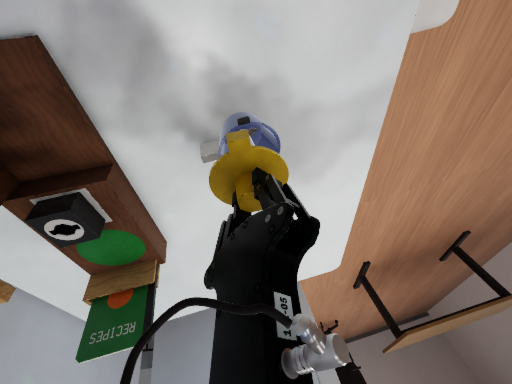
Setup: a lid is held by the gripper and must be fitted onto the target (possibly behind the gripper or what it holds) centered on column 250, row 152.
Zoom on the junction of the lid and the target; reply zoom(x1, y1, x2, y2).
zoom(140, 80, 310, 250)
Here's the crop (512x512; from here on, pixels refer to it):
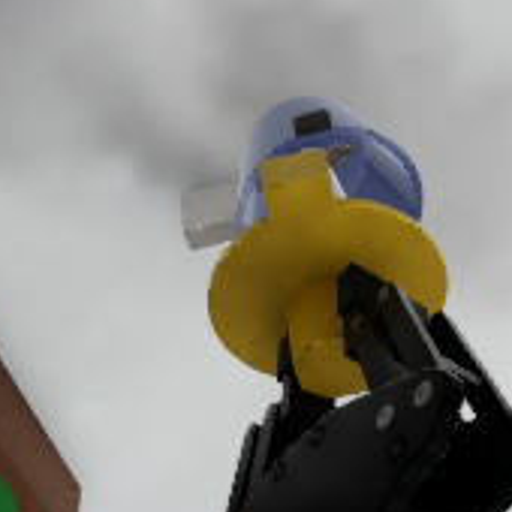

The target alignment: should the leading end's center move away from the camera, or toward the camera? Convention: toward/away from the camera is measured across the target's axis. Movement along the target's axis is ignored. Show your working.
Leading end at [325, 277], target at [333, 218]
Gap along the axis ≈ 41.1 mm
Pushed straight on, it lands at [300, 208]
Its miss has a component of 21.3 px toward the camera
Scale that way ≈ 2.45 px/mm
Offset = 21.3 / 2.45 = 8.7 mm
Answer: Away

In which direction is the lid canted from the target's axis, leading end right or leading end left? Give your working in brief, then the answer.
Leading end at [325, 277]
30 mm back along its center line: [338, 351]
If it were straight, that would be at [349, 343]
The difference has a component of 13.7 px left
At about 3.73 px/mm, that's 13.7 / 3.73 = 3.7 mm
Its rear end leans asin(3.7 / 30) = 7° that way, so its leading end points right
Answer: Right

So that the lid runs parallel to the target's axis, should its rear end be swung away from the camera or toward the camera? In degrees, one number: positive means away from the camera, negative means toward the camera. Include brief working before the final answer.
Leading end at [325, 277]
30 mm back along its center line: [338, 351]
If it were straight, that would be at [349, 343]
The difference has a component of 3.8 px away from the camera
At about 2.68 px/mm, that's 3.8 / 2.68 = 1.4 mm
Its rear end leans asin(1.4 / 30) = 3° that way, so its leading end points toward the camera
Answer: -3
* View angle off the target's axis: 34°
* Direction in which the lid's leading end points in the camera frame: [-0.14, -0.72, 0.68]
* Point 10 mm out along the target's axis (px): [339, 233]
